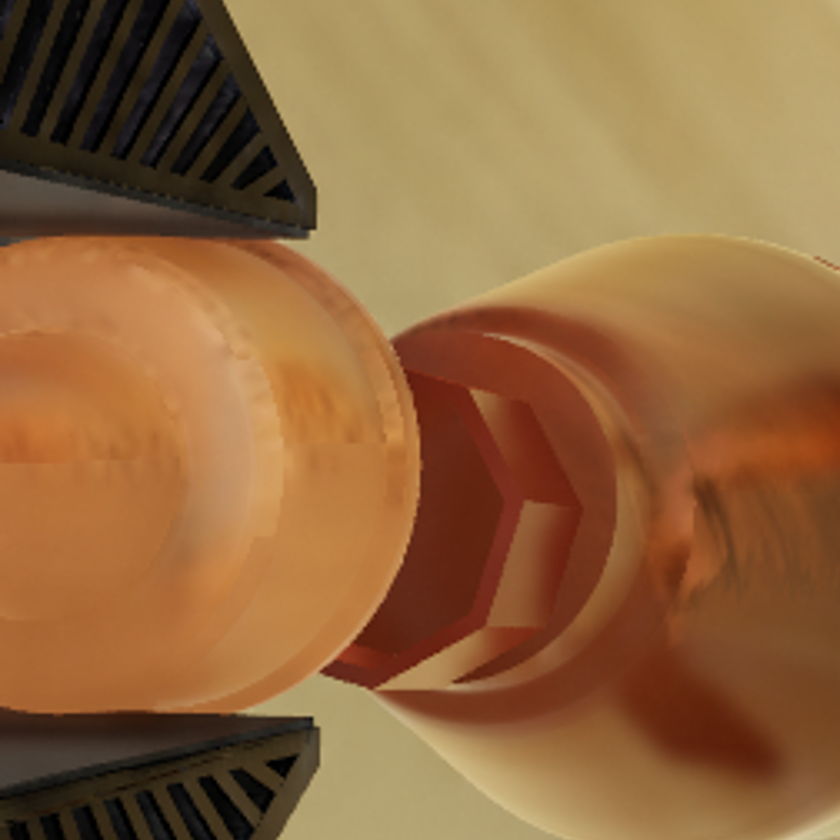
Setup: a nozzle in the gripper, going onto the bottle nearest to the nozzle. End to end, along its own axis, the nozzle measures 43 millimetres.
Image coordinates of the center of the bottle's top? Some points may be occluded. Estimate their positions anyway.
[360, 520]

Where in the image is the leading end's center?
[187, 470]

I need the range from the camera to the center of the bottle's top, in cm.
23.7 cm

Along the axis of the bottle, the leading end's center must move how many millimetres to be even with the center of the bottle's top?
28.9 mm

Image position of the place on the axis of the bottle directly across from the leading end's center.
[188, 499]

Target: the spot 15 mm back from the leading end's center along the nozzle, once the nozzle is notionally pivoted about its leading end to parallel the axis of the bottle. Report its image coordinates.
[77, 454]

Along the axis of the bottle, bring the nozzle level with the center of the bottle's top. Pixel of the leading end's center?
[359, 494]

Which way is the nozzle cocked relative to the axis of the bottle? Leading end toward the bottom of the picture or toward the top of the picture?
Up

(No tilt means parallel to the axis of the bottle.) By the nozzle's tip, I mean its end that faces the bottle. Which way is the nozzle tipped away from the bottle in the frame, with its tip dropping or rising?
rising

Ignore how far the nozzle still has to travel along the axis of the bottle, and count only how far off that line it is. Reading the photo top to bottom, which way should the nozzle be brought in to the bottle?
Toward the bottom

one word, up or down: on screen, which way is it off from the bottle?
up

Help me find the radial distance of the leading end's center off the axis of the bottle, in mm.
1.9 mm
